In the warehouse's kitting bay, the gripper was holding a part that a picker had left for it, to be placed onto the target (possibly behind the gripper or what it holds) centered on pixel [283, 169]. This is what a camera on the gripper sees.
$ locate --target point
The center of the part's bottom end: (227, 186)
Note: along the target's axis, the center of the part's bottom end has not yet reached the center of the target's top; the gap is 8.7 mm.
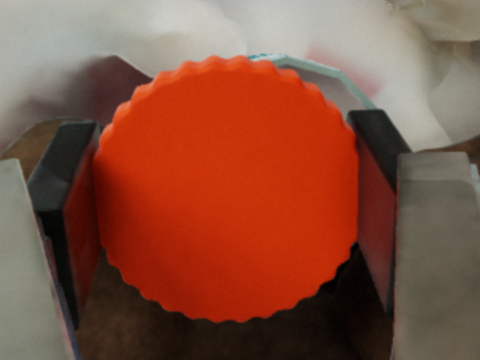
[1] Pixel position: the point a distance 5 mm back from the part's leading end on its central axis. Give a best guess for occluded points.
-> (228, 196)

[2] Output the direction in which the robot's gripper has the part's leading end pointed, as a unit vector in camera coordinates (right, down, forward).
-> [-0.02, -0.30, 0.95]

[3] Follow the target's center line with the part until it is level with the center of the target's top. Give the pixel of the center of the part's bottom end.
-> (226, 174)

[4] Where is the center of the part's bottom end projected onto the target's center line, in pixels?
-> (288, 180)

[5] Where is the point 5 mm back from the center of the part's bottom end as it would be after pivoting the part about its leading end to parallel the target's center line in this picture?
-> (228, 193)

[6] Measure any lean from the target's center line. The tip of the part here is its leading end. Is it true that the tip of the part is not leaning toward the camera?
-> No

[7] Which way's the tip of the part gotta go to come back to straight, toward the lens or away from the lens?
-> Away
